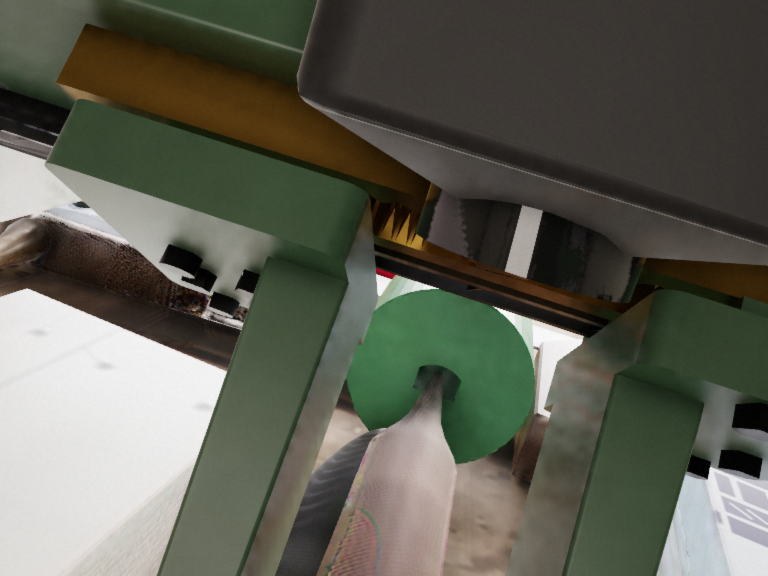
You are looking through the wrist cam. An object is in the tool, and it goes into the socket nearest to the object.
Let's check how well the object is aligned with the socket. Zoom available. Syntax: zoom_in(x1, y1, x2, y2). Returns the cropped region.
zoom_in(380, 320, 490, 430)
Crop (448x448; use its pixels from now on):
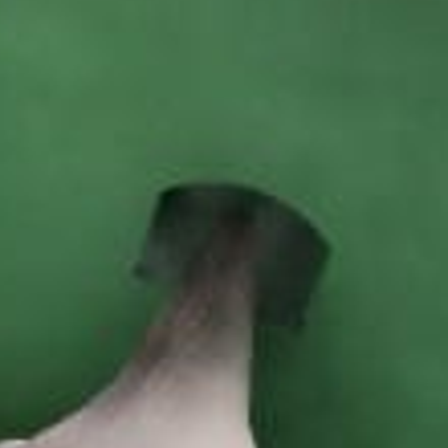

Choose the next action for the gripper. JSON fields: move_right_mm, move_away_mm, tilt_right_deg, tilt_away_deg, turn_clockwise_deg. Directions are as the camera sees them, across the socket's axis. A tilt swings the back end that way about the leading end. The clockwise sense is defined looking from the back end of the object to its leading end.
{"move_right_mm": 0.2, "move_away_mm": 1.6, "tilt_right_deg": 0, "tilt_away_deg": 0, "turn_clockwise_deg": 0}

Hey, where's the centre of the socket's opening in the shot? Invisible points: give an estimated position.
(236, 247)

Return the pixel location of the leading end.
(237, 232)

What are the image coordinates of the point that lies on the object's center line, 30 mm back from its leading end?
(184, 404)

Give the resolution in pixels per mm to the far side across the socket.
12.0

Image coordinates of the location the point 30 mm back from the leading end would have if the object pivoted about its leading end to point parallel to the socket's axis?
(188, 406)

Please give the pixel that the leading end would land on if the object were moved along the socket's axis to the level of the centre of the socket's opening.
(238, 227)
